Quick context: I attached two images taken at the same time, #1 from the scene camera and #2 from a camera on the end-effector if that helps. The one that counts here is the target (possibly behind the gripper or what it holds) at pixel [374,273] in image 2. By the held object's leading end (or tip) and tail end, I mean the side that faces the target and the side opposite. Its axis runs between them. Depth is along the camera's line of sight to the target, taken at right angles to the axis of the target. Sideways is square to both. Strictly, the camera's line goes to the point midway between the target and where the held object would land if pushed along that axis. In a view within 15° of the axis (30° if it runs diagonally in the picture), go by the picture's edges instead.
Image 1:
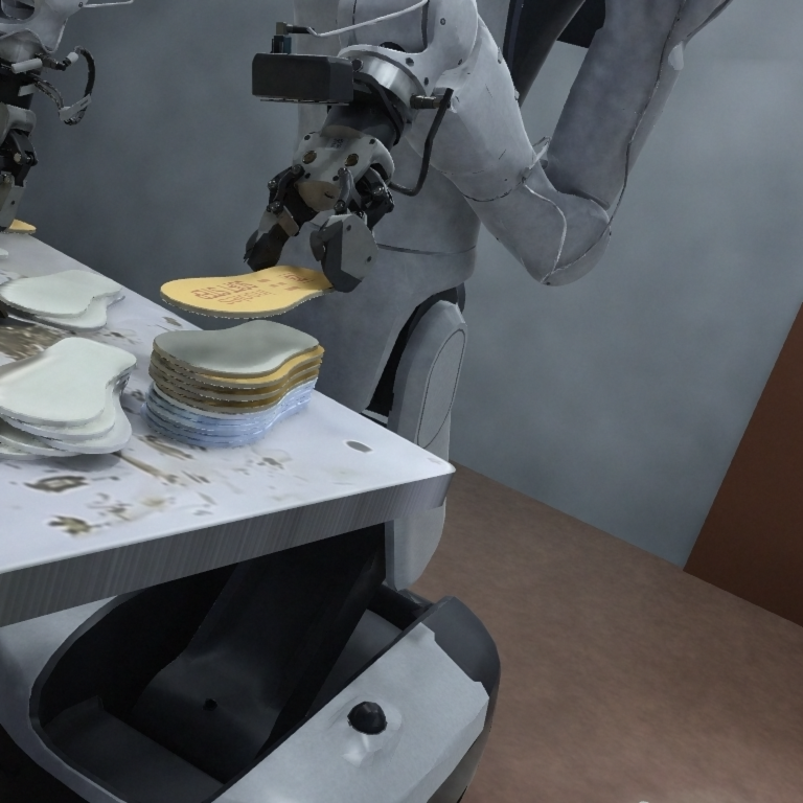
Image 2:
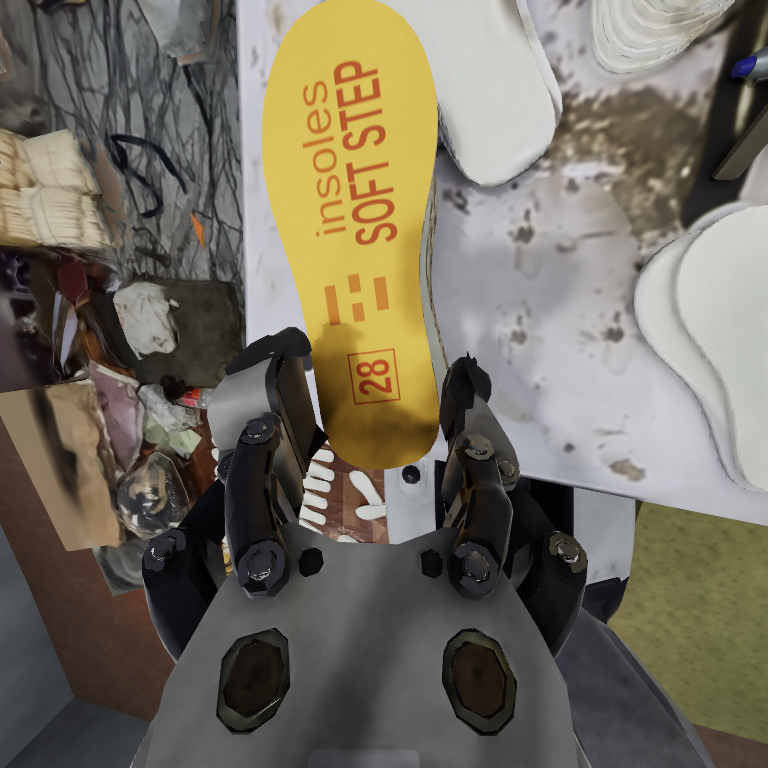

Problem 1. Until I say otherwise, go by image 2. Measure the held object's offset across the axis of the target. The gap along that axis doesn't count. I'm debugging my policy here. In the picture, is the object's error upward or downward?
Upward

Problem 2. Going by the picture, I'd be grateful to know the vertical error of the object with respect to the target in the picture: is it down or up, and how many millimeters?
Up, 1.0 mm

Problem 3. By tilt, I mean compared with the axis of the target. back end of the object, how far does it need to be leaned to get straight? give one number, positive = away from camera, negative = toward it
+2°

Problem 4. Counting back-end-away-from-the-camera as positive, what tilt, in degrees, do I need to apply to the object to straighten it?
2 degrees

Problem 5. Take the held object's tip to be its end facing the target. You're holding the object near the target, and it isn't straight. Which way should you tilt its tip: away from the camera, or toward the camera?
toward

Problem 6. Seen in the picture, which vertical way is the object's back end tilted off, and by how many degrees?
Up, 7°
